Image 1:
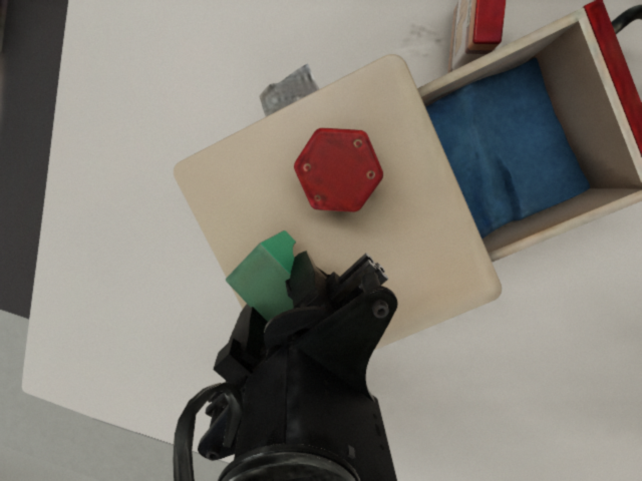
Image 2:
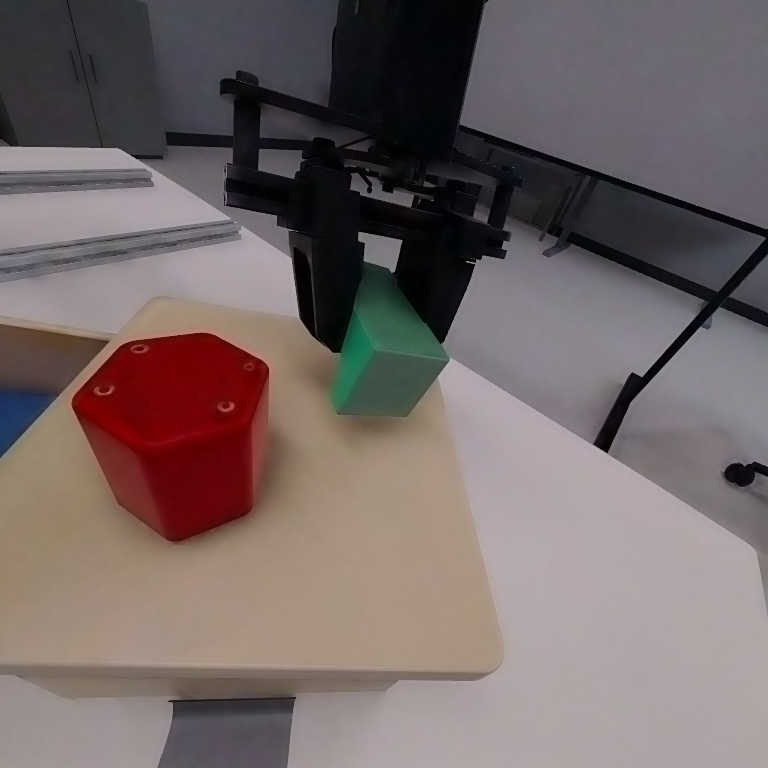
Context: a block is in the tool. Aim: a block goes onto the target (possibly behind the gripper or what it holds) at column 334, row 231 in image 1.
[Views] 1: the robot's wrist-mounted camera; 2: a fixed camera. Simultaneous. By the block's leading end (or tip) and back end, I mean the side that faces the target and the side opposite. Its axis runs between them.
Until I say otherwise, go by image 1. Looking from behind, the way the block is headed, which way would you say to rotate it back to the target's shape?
Clockwise.
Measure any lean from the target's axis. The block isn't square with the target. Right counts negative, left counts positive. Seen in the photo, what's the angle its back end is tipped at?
10.6°
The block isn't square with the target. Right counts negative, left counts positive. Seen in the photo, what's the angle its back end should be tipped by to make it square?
-10.6°
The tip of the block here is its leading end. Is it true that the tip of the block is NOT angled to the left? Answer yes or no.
yes
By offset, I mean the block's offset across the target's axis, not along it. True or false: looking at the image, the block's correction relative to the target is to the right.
True
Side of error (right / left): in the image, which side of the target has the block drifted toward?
Left
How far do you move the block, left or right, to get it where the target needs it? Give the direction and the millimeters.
14.6 mm right
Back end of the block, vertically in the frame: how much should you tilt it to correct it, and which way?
6.9°, up
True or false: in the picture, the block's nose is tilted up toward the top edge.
True
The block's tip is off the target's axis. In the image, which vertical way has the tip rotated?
Up
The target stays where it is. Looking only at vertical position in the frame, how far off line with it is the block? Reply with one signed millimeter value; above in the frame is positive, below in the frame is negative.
-27.9 mm
